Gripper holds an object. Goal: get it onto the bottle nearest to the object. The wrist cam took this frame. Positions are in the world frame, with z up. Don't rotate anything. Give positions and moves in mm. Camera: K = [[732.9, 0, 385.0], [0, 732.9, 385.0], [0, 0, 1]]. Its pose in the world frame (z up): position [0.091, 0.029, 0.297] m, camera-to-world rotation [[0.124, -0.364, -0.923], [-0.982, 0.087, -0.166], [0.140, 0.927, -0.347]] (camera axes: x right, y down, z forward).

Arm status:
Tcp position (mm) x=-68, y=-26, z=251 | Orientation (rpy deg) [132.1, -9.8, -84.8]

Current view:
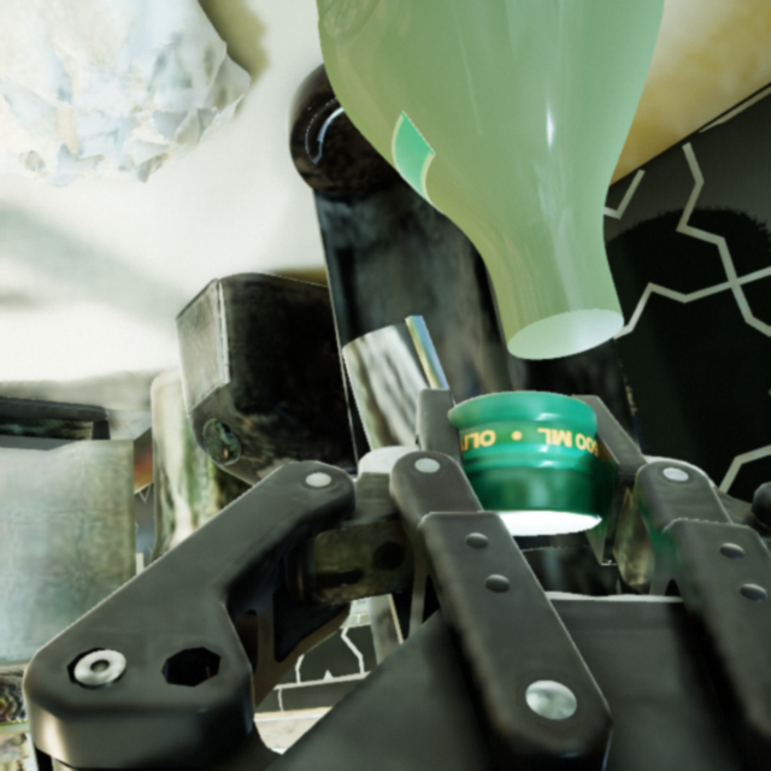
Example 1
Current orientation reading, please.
[132.1, -9.8, -84.8]
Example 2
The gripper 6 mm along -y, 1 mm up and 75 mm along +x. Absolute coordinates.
x=7, y=-32, z=252
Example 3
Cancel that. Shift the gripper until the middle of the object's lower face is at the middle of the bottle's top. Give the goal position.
x=-65, y=-39, z=235
